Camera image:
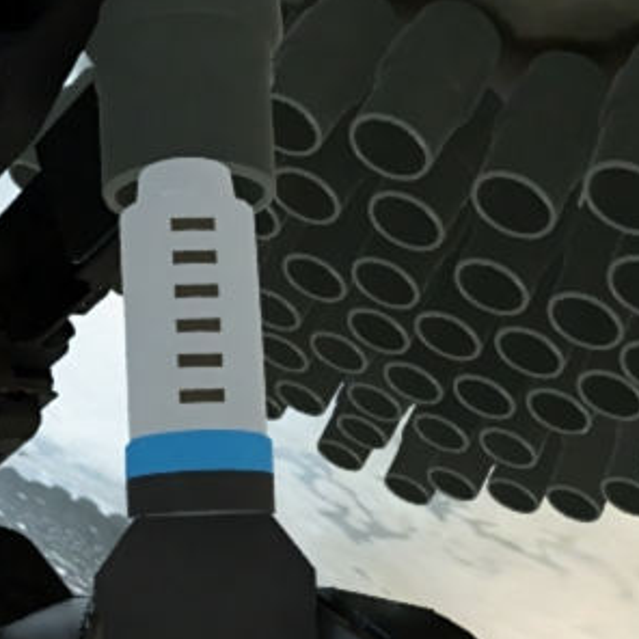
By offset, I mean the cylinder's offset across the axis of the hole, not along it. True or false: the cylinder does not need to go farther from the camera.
False
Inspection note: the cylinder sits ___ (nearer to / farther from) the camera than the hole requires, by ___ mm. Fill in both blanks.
Nearer to, 10.7 mm
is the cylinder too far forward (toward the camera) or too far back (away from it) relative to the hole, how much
too far forward, 10.7 mm
